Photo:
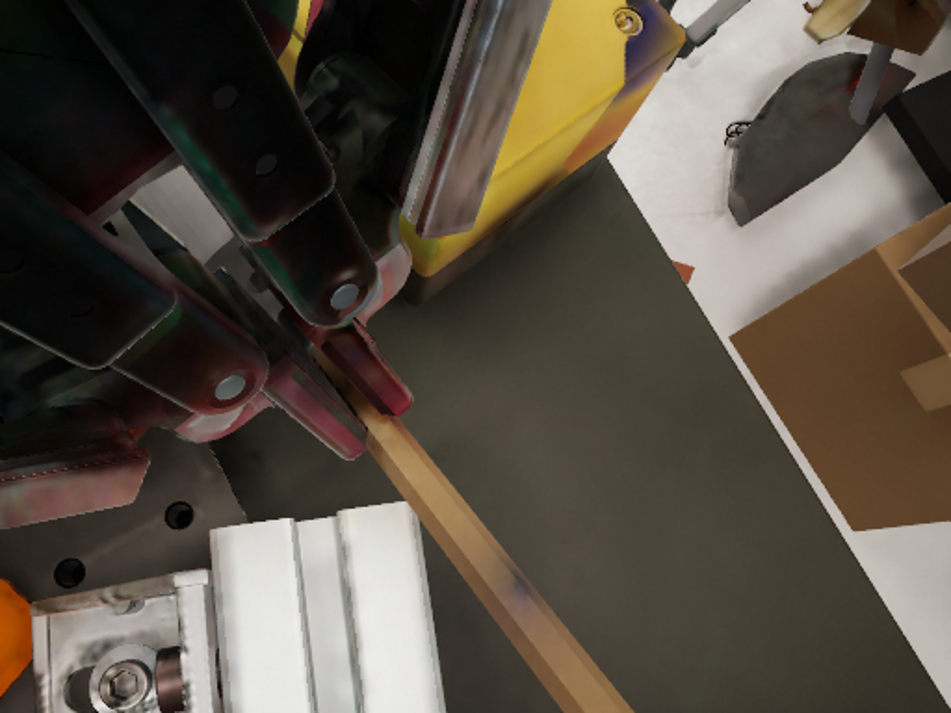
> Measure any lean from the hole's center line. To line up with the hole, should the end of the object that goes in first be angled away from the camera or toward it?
toward
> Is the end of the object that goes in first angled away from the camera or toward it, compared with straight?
away
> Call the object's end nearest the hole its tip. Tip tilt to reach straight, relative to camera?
16° toward the camera.
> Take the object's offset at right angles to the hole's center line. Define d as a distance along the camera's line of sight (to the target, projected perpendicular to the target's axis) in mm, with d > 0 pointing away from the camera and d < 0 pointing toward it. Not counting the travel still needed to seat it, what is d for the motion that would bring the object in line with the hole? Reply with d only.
-9
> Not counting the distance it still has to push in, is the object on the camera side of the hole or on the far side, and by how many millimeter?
On the far side, 9 mm.
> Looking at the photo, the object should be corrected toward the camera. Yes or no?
Yes
